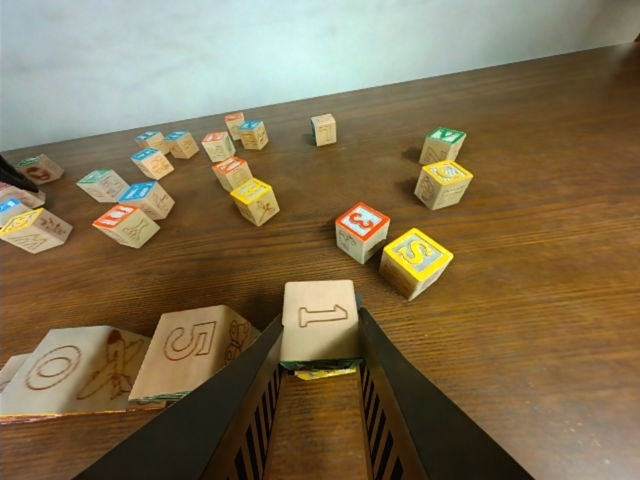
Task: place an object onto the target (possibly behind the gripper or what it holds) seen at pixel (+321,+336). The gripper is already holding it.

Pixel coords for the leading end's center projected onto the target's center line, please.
(321, 334)

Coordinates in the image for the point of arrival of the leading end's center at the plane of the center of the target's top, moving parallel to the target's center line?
(321, 336)

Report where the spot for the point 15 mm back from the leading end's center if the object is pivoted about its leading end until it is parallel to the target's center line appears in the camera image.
(317, 326)

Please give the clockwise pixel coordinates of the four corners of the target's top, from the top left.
(292, 312), (344, 303), (357, 365), (294, 376)

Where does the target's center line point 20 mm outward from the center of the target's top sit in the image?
(317, 325)

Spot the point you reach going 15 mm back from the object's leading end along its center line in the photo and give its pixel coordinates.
(320, 326)

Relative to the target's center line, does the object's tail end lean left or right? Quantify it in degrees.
6° right

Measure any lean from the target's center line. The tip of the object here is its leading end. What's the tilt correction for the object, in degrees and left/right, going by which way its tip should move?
6° right

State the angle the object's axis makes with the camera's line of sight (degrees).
13

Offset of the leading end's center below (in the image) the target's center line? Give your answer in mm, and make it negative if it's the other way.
0

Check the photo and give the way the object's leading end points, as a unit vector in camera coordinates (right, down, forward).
[0.01, 0.63, 0.78]

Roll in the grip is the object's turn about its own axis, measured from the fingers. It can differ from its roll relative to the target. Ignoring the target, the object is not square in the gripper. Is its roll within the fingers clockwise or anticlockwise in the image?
Anticlockwise

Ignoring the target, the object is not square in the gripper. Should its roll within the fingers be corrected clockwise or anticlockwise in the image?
Clockwise

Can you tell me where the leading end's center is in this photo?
(320, 335)

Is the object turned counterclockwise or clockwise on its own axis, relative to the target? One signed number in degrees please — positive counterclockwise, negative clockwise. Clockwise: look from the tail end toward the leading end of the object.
-6

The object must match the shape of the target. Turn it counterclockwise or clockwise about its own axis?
Counterclockwise
